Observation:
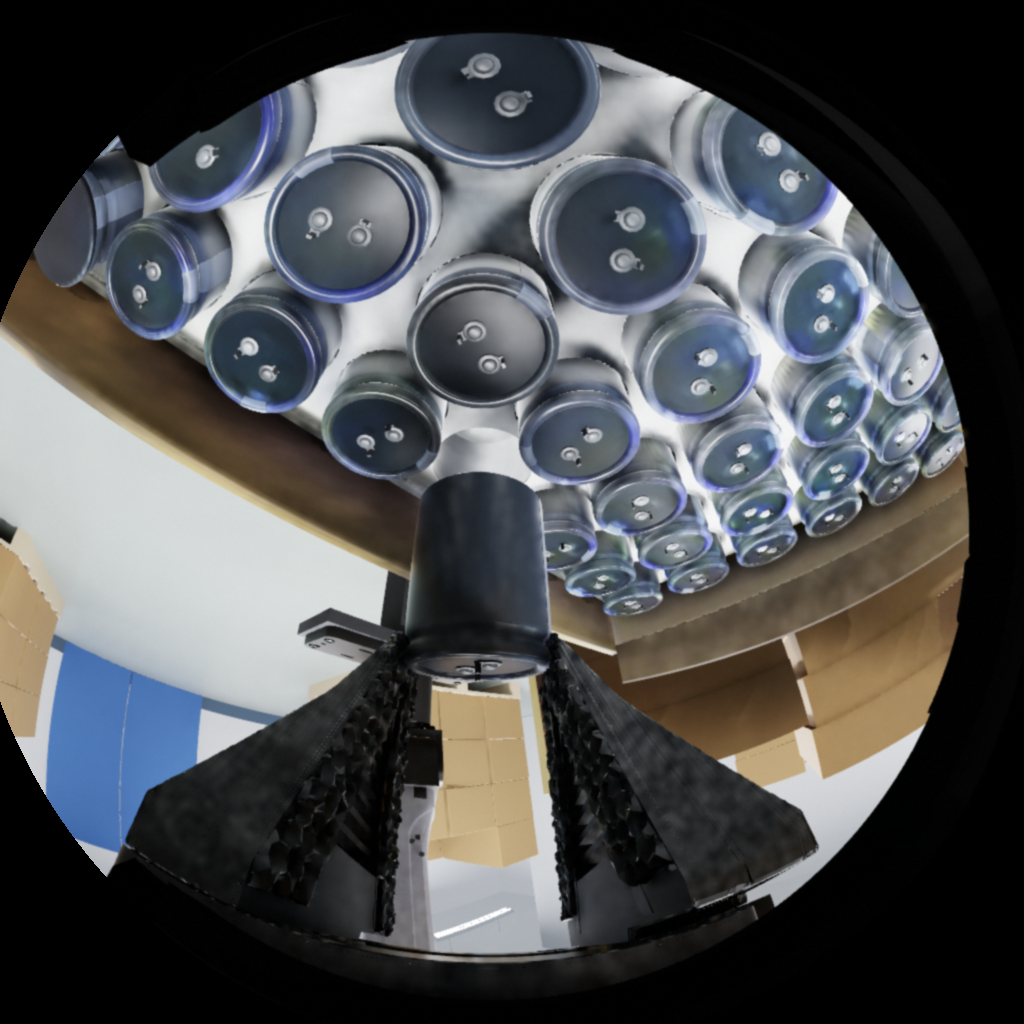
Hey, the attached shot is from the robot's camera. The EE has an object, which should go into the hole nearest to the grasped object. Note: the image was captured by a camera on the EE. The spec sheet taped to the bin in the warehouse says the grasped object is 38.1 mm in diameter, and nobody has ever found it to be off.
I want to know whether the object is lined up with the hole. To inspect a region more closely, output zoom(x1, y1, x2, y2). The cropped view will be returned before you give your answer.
zoom(150, 320, 690, 860)
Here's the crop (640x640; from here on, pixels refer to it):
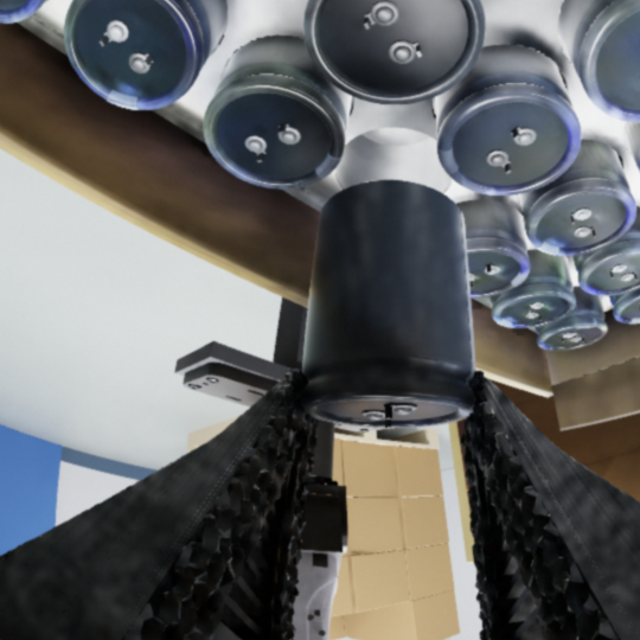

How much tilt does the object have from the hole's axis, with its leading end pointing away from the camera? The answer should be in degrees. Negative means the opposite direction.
-2

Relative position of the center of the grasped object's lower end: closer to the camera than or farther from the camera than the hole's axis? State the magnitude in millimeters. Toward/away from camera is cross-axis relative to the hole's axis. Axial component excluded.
closer, 14.2 mm

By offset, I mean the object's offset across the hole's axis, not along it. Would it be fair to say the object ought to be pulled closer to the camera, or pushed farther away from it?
pushed
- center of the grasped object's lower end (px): [391, 223]
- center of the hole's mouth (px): [394, 173]
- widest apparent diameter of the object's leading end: 145 px
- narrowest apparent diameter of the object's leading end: 83 px
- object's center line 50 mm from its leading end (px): [388, 415]
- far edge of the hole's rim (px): [392, 209]
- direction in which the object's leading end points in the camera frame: [-0.03, -0.83, 0.56]
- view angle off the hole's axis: 47 deg
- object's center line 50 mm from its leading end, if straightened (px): [386, 414]
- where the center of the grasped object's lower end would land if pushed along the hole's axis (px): [395, 141]
